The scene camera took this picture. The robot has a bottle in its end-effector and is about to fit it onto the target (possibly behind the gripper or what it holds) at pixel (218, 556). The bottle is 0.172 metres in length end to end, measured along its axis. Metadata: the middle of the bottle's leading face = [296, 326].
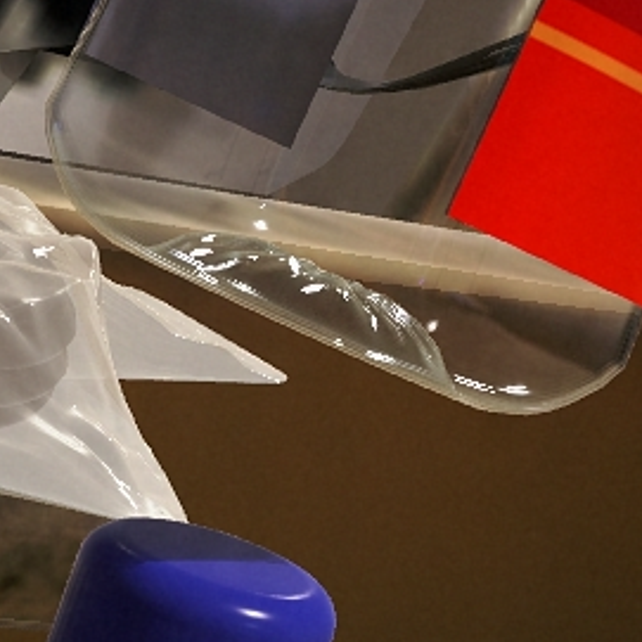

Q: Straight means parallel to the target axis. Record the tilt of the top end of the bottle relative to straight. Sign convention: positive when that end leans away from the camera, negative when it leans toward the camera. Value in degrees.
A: 11°

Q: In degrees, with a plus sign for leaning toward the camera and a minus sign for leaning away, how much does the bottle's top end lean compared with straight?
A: -11°

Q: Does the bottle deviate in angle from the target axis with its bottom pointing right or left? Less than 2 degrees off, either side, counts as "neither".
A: left

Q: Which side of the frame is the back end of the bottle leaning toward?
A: Right
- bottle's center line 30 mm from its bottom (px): [407, 82]
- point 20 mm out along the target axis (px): [271, 393]
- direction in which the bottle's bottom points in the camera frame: [-0.41, 0.91, 0.05]
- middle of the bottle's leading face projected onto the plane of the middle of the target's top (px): [222, 555]
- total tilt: 13 degrees
